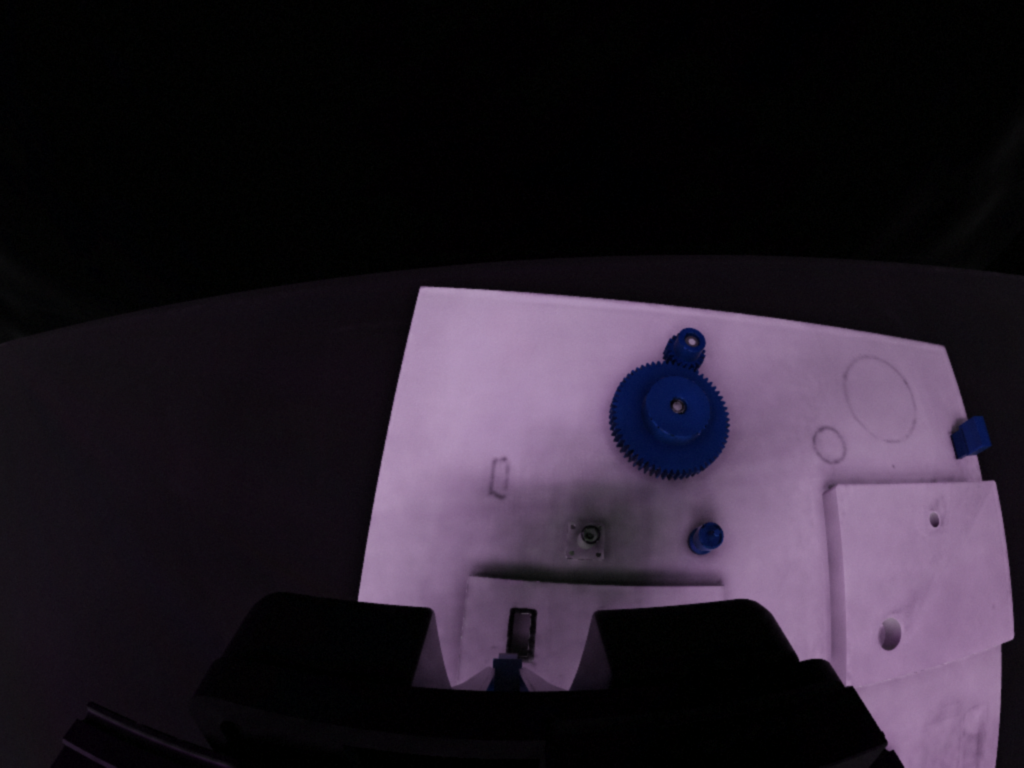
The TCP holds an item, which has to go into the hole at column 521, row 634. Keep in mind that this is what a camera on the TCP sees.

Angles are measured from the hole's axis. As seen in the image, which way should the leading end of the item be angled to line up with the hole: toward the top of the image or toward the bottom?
bottom
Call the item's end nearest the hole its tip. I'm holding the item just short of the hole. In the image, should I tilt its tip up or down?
Down
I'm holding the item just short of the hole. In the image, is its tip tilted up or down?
Up
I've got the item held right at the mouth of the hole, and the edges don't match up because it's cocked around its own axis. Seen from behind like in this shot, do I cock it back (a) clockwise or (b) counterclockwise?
a
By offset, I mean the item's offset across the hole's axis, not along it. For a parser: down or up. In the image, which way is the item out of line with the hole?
down
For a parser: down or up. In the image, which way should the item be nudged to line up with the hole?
up
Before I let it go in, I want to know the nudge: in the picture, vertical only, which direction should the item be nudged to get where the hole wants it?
Up
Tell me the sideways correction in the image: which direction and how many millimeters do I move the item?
Right, 5.2 mm
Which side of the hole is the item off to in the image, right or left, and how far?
Left, 5.2 mm
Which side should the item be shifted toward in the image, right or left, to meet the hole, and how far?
Right, 5.2 mm
